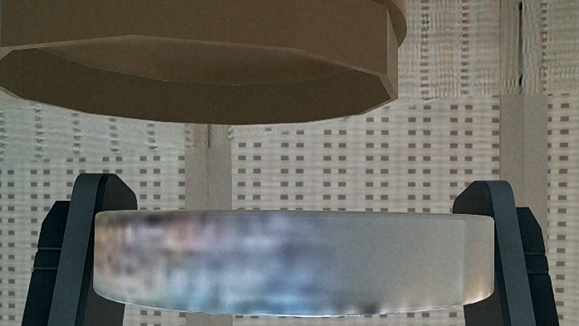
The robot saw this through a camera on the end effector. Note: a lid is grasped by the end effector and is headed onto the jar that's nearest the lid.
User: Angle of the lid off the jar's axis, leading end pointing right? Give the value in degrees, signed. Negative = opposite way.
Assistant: 1

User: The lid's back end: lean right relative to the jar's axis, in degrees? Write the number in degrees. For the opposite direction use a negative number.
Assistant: -1

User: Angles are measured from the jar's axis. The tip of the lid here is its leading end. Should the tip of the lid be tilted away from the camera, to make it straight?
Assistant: No

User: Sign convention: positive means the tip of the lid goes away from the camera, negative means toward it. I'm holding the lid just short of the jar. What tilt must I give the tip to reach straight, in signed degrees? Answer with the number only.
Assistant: -4

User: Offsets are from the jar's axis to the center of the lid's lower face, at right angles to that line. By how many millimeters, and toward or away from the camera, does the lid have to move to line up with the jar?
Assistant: 11.3 mm toward the camera.

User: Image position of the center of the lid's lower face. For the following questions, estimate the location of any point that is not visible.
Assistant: (298, 216)

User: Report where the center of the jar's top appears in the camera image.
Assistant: (206, 98)

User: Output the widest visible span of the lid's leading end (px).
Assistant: 399 px

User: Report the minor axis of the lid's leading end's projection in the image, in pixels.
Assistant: 10 px

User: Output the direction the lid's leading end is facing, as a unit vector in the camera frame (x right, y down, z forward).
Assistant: [0.01, -1.00, 0.10]

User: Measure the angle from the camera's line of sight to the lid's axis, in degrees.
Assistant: 89°

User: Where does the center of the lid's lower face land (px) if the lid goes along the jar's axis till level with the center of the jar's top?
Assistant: (298, 110)

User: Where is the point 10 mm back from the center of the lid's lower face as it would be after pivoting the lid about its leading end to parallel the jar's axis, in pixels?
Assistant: (298, 260)

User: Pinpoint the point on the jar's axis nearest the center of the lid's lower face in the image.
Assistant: (205, 219)

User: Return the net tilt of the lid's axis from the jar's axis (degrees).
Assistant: 4°
